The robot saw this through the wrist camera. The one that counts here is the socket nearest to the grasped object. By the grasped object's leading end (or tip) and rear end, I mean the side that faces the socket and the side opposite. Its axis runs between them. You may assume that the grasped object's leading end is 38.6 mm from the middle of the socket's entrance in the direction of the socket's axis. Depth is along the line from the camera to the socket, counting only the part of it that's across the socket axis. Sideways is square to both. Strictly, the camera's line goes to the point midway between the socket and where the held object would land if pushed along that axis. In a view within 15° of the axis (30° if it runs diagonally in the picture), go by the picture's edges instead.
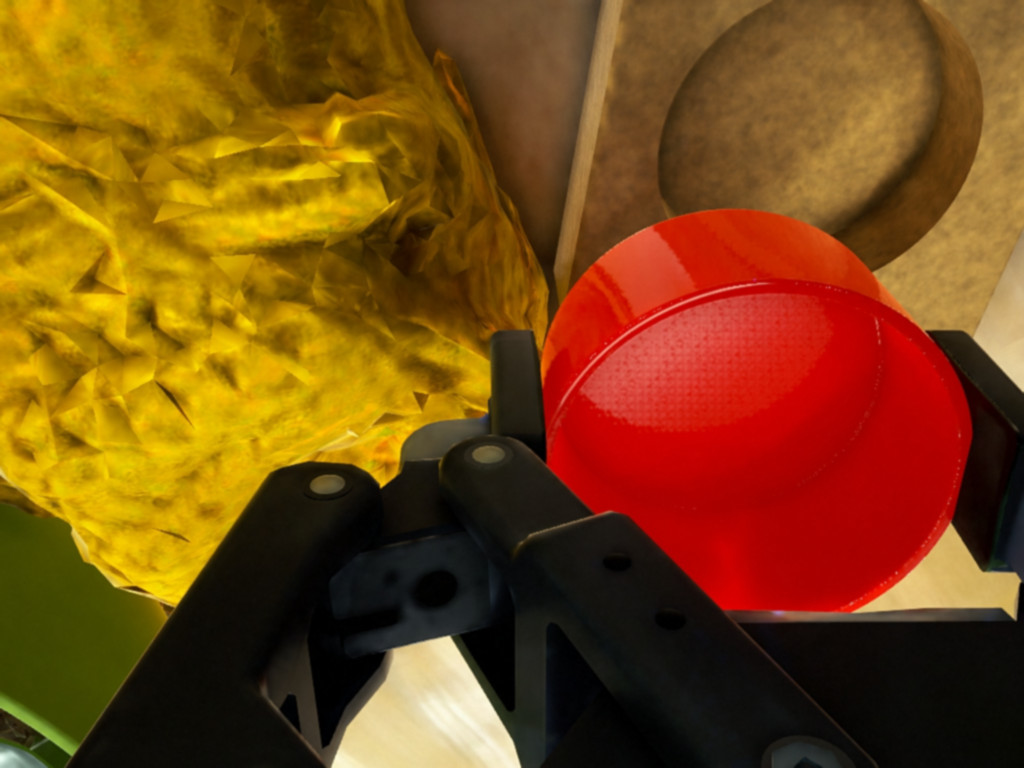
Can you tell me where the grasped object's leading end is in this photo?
(714, 371)

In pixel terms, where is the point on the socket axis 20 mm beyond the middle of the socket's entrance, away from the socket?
(852, 195)

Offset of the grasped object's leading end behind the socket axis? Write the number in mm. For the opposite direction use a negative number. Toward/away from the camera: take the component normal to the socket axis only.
6.5

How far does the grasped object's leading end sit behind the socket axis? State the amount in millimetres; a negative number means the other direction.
6.5

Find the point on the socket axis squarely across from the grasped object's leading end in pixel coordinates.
(890, 243)

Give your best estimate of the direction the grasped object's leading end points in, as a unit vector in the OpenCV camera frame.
[0.01, -0.48, 0.88]

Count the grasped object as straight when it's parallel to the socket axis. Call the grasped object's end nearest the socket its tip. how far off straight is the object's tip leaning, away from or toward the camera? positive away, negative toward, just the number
+7°

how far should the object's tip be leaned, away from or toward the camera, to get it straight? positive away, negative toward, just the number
-7°

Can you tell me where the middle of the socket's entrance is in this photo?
(818, 151)

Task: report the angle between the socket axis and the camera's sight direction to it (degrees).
29 degrees
